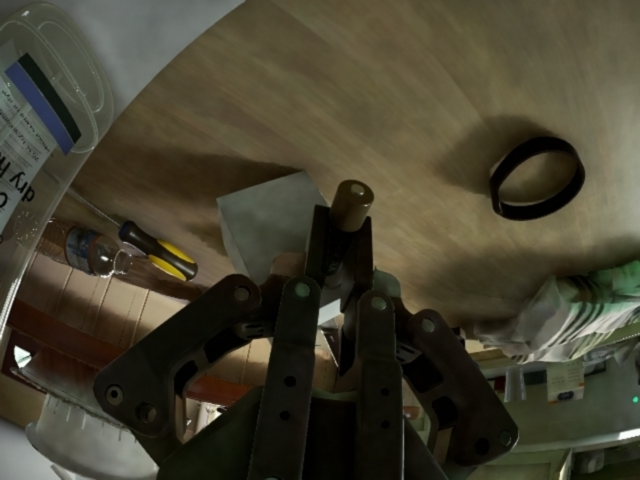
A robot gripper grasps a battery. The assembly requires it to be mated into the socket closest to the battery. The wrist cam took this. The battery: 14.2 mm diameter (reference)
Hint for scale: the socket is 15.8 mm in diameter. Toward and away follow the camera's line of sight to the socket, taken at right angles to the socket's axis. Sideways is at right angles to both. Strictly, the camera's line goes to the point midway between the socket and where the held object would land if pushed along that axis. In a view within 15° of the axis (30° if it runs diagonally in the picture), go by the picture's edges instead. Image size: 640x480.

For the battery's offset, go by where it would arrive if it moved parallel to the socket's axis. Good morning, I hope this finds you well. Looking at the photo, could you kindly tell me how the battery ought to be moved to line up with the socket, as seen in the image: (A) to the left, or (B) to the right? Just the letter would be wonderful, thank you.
B
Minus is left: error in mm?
-3 mm
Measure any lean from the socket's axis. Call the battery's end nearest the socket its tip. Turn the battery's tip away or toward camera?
away
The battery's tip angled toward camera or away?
toward
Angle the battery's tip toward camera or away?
away
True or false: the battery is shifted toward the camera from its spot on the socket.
False
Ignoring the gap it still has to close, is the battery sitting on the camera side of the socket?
No
